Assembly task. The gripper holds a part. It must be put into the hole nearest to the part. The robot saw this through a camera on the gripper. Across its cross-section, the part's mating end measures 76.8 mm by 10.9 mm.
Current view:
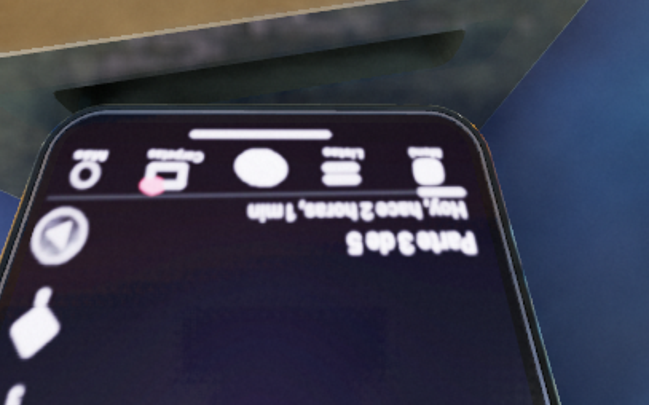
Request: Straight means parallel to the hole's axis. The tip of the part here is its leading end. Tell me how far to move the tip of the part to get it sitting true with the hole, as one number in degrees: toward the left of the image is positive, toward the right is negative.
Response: 9°
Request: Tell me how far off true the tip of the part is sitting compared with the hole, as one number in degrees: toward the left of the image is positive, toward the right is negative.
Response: -9°
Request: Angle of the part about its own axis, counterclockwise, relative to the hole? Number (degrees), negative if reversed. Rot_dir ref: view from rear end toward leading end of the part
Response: -3
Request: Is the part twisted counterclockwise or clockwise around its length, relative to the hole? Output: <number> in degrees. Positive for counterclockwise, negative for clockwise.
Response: -3
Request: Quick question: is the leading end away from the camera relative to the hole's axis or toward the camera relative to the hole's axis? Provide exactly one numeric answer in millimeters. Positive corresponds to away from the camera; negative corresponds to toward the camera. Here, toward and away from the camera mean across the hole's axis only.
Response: 2
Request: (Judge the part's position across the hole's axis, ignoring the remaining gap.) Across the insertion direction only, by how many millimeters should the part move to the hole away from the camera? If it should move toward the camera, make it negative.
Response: -2 mm
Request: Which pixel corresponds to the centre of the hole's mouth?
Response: (269, 77)
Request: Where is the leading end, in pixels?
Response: (271, 113)
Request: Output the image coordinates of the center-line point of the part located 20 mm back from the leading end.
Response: (268, 219)
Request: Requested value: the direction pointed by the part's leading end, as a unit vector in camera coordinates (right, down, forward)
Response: [-0.01, -0.87, 0.50]
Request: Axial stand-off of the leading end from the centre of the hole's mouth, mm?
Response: 7 mm
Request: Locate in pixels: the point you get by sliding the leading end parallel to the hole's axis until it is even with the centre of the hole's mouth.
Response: (267, 83)
